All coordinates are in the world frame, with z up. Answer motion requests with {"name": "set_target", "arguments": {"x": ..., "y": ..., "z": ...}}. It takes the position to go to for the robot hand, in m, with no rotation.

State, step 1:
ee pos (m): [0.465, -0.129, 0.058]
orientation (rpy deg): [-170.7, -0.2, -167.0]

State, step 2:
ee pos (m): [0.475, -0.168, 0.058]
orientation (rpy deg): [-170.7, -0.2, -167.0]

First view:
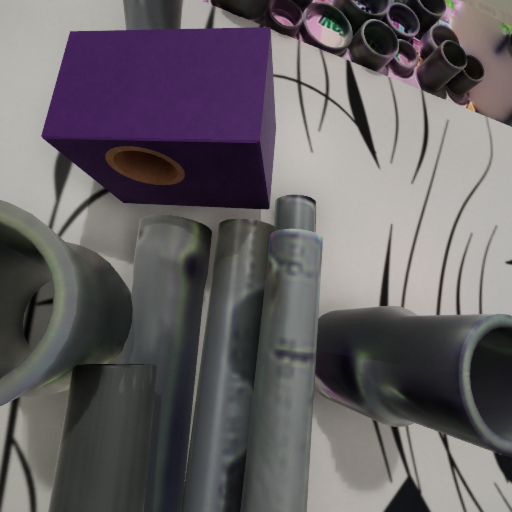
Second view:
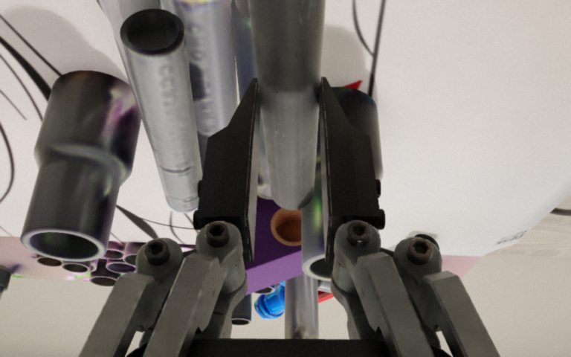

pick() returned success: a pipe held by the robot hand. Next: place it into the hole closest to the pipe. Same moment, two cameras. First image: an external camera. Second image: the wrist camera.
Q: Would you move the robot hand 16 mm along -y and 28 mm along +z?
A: {"name": "set_target", "arguments": {"x": 0.475, "y": -0.184, "z": 0.086}}
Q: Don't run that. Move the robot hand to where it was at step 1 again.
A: {"name": "set_target", "arguments": {"x": 0.465, "y": -0.129, "z": 0.058}}
